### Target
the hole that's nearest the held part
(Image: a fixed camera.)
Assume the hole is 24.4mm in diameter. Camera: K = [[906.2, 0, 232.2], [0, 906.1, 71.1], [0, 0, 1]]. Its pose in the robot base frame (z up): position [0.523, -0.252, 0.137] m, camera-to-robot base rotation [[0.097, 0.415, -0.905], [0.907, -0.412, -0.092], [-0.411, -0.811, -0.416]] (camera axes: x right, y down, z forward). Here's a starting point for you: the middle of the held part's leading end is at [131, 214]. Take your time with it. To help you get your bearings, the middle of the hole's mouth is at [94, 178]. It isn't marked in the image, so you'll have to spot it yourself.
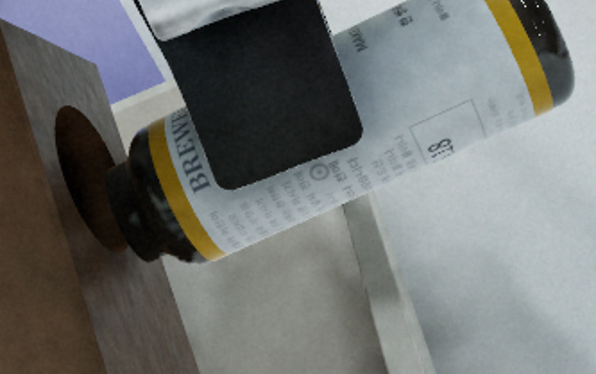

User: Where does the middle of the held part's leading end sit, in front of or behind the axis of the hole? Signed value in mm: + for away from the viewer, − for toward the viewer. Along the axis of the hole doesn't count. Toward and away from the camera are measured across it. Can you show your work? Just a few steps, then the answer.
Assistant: Leading end at [131, 214], hole at [94, 178]
Gap along the axis ≈ 2.4 mm
Pushed straight in, it lands at [117, 220]
Its miss has a component of 6.0 px away from the viewer
Scale that way ≈ 2.12 px/mm
Offset = 6.0 / 2.12 = 2.8 mm
So: 2.8
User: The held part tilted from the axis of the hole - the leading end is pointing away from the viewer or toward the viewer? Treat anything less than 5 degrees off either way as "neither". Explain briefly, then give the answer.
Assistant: If it were straight, the held part would be seen about 72° from end-on
It's seen about 72° from end-on
Its rear end leans 72 - 72 = 0°
So: neither
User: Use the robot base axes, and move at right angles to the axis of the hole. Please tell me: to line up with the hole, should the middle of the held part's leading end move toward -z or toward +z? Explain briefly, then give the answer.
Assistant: Move toward the bottom of the picture ≈ -7.4 mm, along [0.49, -0.03, -0.87]
Move away from the viewer ≈ -2.8 mm, along [-0.87, 0.06, -0.49]
z: -7.4 × -0.87 + -2.8 × -0.49 = 7.8 mm
So: +z
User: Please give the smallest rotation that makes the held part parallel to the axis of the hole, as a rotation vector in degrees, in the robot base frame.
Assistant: [-2, 0, -2]
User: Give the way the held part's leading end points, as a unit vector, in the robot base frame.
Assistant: [-0.04, -1.00, -0.04]
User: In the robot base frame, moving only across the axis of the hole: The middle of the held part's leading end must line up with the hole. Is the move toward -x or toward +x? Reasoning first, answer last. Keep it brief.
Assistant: Move toward the bottom of the picture ≈ -7.4 mm, along [0.49, -0.03, -0.87]
Move away from the viewer ≈ -2.8 mm, along [-0.87, 0.06, -0.49]
x: -7.4 × 0.49 + -2.8 × -0.87 = -1.2 mm
So: -x
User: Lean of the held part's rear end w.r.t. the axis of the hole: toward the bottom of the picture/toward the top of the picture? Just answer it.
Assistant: Up
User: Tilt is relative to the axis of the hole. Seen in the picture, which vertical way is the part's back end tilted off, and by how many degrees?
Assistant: Up, 3°
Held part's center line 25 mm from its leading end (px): [273, 148]
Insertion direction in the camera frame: [-0.91, 0.38, 0.15]
